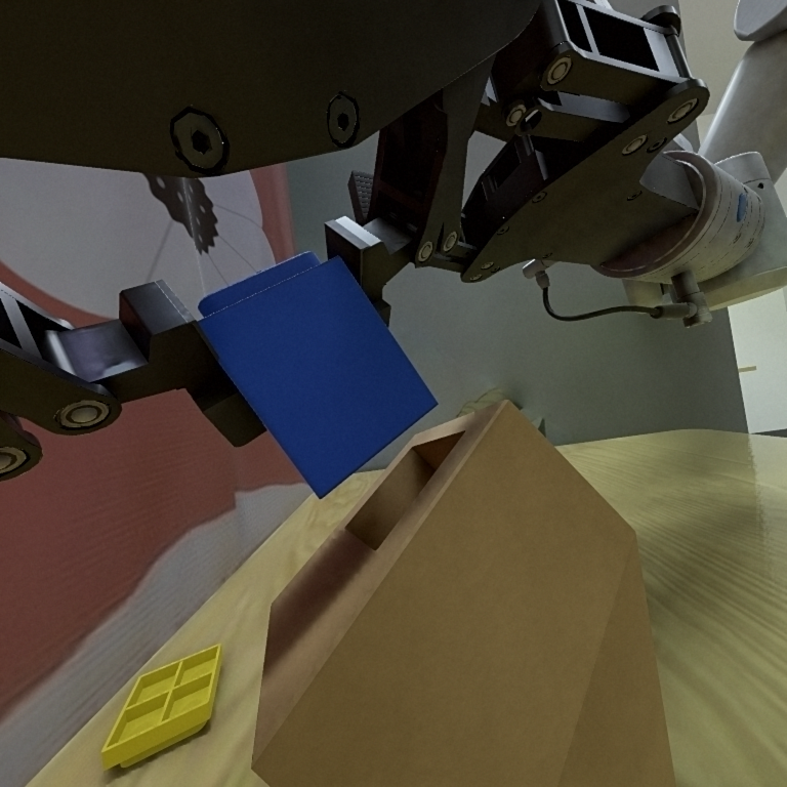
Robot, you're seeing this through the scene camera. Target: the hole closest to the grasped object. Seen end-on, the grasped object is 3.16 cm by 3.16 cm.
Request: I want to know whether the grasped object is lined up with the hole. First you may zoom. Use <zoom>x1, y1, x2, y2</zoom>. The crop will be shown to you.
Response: <zoom>130, 270, 530, 670</zoom>
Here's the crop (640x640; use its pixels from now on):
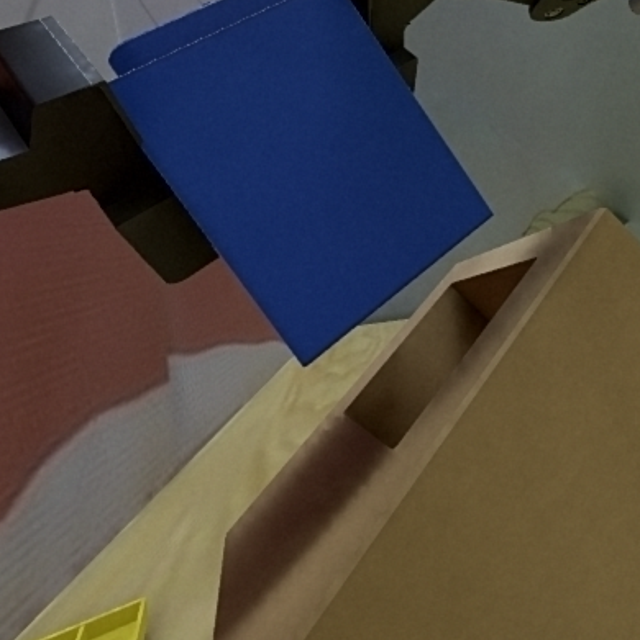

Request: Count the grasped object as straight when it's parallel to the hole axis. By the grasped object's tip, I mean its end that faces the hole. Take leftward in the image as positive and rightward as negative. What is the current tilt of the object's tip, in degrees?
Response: 9°

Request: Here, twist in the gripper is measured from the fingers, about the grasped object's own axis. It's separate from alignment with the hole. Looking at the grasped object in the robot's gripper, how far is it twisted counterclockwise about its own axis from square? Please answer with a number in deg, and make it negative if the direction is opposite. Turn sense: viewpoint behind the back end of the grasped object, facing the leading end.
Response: -5

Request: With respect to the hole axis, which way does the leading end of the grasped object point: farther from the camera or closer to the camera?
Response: farther

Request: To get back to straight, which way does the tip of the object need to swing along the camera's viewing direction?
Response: Toward the camera

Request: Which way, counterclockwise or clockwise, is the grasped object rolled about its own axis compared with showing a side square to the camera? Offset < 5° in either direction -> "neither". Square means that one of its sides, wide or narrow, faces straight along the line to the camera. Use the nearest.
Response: counterclockwise

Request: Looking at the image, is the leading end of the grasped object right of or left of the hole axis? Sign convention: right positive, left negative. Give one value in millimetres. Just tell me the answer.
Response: 1.0

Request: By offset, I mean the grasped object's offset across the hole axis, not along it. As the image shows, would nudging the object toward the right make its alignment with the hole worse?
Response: Yes

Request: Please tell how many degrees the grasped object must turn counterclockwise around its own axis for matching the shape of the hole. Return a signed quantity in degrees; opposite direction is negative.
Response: 6

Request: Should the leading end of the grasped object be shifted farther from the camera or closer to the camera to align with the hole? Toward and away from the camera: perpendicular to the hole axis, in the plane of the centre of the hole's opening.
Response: farther

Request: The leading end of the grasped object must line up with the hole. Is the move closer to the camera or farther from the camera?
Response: farther

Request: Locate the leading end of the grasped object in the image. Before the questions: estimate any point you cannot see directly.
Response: [377, 279]

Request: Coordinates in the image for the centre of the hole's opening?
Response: [431, 342]

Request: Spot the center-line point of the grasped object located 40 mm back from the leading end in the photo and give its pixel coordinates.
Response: [226, 66]

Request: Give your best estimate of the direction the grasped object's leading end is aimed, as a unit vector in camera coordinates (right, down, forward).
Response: [0.56, 0.82, 0.09]

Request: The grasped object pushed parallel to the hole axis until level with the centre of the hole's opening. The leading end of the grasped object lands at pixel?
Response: [440, 342]
